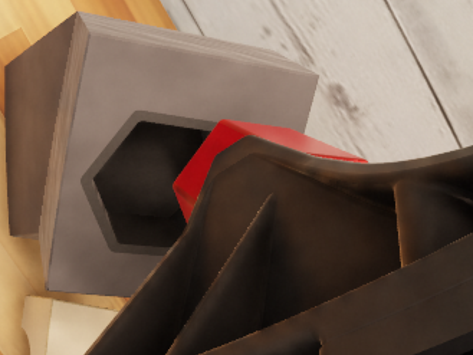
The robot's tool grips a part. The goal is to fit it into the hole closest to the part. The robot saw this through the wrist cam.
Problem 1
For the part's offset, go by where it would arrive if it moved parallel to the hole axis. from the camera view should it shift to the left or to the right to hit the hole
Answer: to the left
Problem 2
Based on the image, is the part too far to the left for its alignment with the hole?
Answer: No
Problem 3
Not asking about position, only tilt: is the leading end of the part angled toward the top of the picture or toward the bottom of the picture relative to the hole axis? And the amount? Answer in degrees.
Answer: 6° down
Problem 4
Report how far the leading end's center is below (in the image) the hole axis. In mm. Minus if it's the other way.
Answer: -7.5
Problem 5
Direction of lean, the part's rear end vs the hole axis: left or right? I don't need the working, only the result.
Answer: Right
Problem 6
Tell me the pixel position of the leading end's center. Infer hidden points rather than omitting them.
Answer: (244,188)
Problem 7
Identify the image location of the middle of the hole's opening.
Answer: (164,188)
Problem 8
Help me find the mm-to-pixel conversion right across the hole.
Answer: 3.2
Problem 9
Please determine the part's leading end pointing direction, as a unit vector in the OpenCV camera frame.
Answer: [-0.47, -0.11, 0.87]
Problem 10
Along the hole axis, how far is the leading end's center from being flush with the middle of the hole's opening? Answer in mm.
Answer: 25.1 mm
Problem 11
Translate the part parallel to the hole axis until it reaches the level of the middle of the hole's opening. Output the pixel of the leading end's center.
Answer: (217,157)
